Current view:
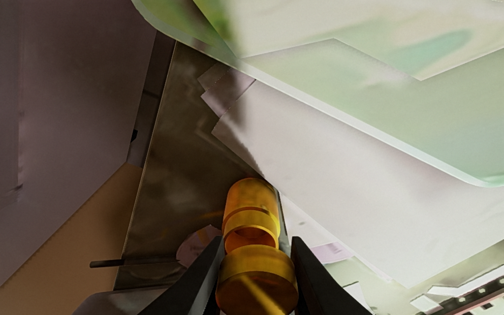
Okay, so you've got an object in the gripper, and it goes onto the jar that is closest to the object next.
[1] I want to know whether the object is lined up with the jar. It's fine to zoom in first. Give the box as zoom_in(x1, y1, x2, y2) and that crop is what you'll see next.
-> zoom_in(190, 185, 320, 315)
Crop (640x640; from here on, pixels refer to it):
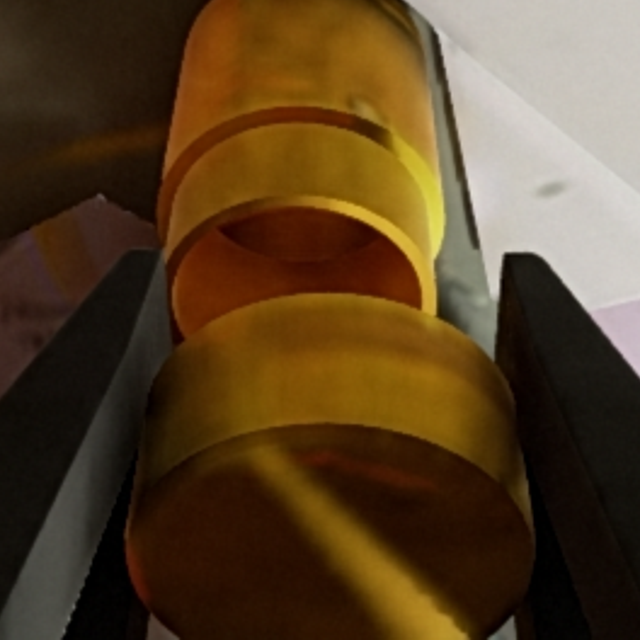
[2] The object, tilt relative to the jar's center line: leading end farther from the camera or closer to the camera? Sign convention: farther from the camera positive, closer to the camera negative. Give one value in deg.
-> -1
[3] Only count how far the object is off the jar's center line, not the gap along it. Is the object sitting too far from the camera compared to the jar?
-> No
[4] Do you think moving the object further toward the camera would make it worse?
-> Yes
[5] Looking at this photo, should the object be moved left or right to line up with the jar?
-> It should be moved left.
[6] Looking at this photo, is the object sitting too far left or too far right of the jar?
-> It's sitting too far right.
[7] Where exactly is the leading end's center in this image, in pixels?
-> (330, 430)
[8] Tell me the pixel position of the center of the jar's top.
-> (297, 303)
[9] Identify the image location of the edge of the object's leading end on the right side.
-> (517, 435)
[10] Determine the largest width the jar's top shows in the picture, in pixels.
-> 277
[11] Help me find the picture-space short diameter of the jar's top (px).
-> 205
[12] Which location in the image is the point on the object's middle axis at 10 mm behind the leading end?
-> (329, 552)
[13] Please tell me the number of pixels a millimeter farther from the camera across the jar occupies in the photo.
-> 8.4
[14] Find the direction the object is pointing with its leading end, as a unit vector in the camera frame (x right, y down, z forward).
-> [0.03, -0.45, 0.89]
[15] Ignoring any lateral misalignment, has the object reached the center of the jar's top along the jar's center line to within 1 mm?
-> No
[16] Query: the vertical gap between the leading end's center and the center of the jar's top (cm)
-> 1.52
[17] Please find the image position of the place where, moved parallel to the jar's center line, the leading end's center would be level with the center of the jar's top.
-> (330, 283)
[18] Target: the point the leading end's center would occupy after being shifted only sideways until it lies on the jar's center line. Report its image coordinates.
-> (292, 450)
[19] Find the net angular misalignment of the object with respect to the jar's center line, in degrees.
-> 1
